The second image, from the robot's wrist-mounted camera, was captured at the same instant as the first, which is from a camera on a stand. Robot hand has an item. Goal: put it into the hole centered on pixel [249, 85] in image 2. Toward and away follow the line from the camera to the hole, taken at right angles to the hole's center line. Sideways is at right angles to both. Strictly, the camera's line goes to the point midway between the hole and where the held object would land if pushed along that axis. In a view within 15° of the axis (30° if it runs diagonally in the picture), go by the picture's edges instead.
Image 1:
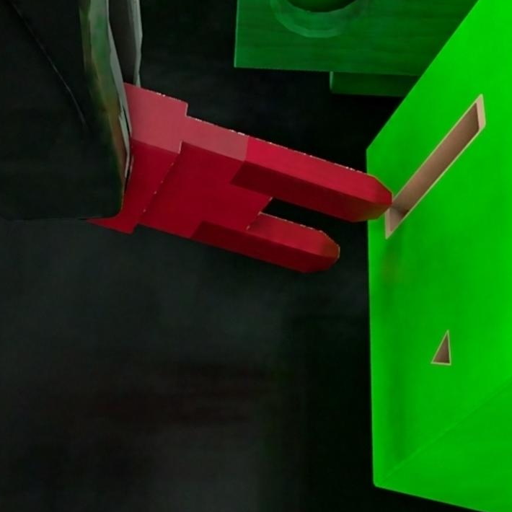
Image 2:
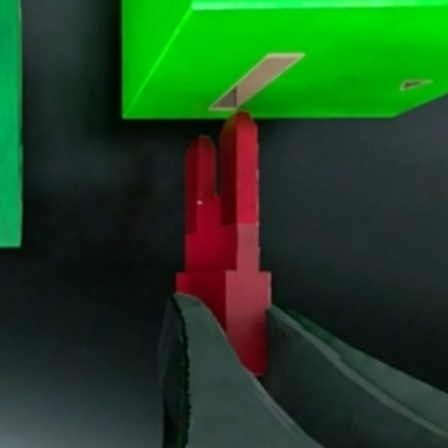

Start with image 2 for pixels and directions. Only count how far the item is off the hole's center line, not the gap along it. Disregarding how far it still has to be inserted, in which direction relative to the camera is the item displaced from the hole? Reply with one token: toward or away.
away

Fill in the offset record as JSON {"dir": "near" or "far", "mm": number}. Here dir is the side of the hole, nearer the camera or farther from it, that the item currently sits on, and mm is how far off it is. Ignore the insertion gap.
{"dir": "far", "mm": 17.2}

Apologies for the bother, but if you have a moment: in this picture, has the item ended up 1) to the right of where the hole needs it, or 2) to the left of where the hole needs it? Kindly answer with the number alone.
2

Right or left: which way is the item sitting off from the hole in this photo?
left

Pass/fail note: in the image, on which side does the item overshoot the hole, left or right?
Left
